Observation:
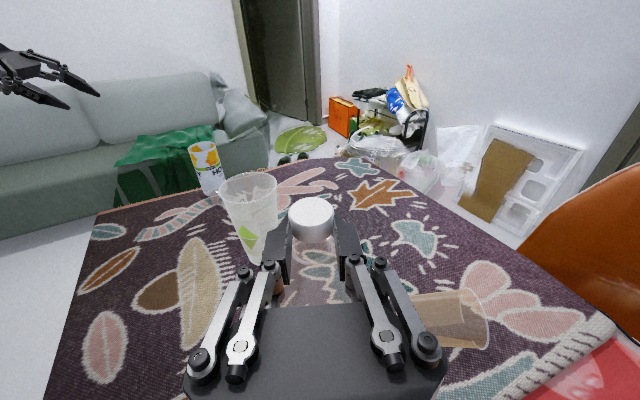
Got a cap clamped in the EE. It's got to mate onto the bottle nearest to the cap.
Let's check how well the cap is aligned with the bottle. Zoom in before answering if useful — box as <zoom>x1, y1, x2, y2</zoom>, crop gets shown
<zoom>250, 170, 350, 270</zoom>
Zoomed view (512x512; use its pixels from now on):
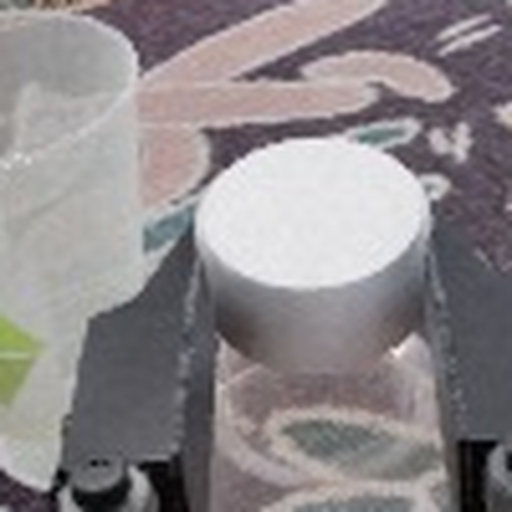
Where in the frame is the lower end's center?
x=318, y=287
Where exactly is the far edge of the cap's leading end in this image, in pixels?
x=313, y=211
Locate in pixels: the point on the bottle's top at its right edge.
x=442, y=372
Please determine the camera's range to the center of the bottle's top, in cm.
20.4 cm
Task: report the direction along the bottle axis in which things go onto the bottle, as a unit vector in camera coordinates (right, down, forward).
[0.03, 0.81, 0.59]
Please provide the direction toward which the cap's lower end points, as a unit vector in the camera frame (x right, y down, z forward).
[0.04, 0.76, 0.65]
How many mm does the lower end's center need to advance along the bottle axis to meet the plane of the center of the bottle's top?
19.5 mm
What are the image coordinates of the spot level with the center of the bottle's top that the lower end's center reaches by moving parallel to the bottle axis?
x=325, y=383
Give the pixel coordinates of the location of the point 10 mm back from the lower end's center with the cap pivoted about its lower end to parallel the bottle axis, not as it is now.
x=314, y=233
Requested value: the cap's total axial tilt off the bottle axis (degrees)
4
